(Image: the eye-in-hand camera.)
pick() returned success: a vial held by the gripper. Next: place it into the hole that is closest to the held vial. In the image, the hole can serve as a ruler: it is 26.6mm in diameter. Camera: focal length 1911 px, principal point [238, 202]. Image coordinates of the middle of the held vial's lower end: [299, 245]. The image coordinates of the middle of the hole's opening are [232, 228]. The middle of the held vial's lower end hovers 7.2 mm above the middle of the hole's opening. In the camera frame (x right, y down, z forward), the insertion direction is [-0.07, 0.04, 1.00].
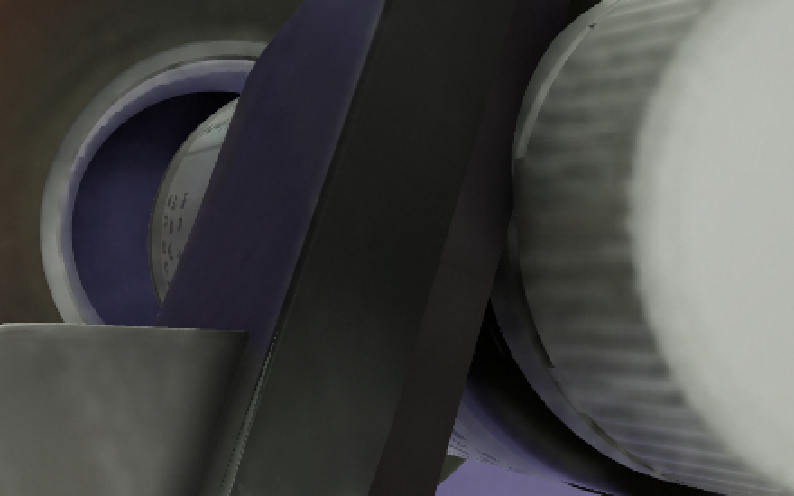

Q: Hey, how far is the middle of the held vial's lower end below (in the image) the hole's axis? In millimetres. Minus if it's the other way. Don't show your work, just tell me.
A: +1
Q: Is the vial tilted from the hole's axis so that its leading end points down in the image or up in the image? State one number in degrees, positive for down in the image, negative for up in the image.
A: 0
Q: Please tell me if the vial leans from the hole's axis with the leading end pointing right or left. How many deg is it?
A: Left, 10°
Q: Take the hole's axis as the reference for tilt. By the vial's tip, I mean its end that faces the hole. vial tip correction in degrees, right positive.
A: 10
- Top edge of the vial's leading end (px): [299, 87]
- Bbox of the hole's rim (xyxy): [58, 57, 404, 401]
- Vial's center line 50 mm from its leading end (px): [578, 234]
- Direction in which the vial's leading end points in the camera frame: [-0.24, 0.03, 0.97]
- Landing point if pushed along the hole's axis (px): [290, 246]
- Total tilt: 10°
